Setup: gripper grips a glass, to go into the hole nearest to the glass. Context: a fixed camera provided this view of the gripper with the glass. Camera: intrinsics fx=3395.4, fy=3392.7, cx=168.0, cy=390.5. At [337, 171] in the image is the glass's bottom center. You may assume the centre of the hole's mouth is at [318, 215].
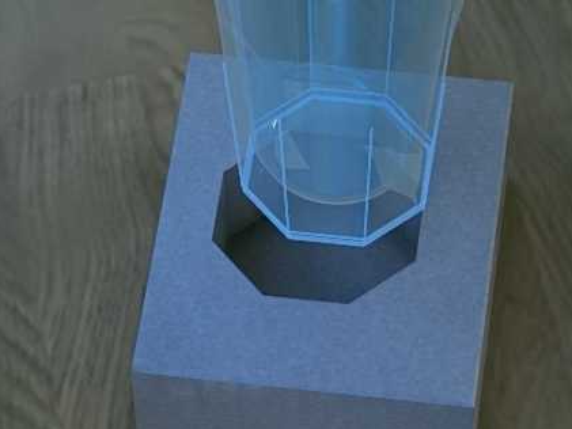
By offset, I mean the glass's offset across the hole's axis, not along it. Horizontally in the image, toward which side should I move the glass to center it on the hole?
The left.
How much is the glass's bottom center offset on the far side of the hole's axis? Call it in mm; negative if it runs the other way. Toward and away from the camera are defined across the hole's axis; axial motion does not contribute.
15.1
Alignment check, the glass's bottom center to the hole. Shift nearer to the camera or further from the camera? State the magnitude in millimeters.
15.1 mm nearer
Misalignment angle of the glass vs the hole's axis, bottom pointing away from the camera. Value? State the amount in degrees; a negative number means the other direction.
-0.7
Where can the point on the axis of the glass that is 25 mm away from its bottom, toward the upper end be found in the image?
[338, 122]
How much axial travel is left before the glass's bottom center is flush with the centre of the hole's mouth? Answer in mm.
3.0 mm
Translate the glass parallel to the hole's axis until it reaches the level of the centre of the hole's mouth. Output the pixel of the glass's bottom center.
[337, 177]
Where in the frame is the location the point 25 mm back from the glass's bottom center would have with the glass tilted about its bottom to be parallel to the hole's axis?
[337, 123]
